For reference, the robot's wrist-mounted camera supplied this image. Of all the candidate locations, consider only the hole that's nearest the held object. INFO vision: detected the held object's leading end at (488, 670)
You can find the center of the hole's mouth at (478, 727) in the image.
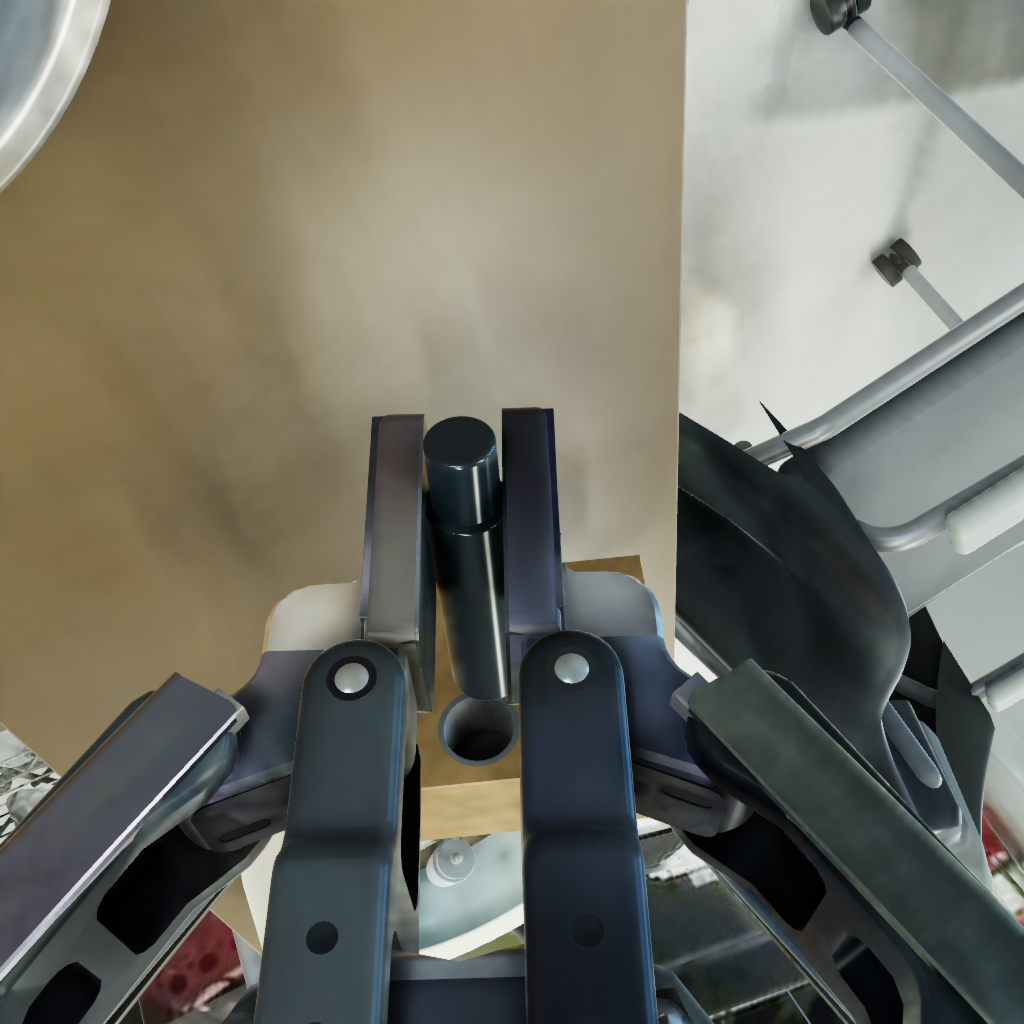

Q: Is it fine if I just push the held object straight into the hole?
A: No. Tilt the held object's back end 4° towards the camera, pivoting on its leading end. Move the held object 3.5 mm left and 5.3 mm away from the camera. Then slide it straight in.
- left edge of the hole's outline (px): (443, 734)
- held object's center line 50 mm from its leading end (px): (461, 463)
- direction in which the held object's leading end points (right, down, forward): [0.05, 0.65, 0.75]
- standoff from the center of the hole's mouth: 30.5 mm
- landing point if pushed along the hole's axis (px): (501, 749)
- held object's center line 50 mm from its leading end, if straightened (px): (458, 482)
